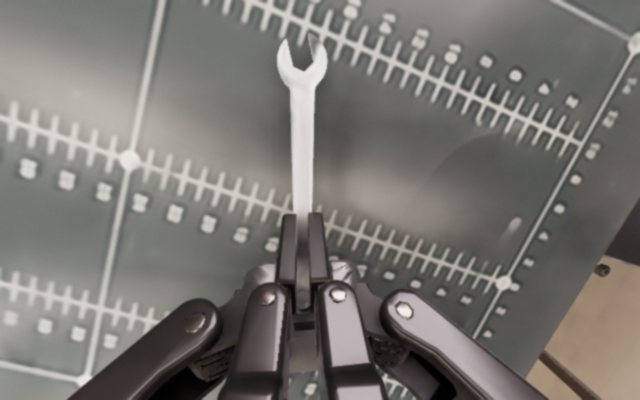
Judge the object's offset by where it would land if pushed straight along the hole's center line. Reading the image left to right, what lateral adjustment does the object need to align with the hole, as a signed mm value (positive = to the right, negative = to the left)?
+4 mm
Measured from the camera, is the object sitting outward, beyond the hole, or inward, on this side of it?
Outward
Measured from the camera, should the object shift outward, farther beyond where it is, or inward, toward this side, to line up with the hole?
Inward
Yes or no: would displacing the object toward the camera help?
Yes
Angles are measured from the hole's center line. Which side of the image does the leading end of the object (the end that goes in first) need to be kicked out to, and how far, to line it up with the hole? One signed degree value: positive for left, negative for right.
-4°
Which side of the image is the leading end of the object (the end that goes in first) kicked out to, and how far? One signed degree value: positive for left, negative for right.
4°
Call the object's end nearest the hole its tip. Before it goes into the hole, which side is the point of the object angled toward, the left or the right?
It's angled toward the left.
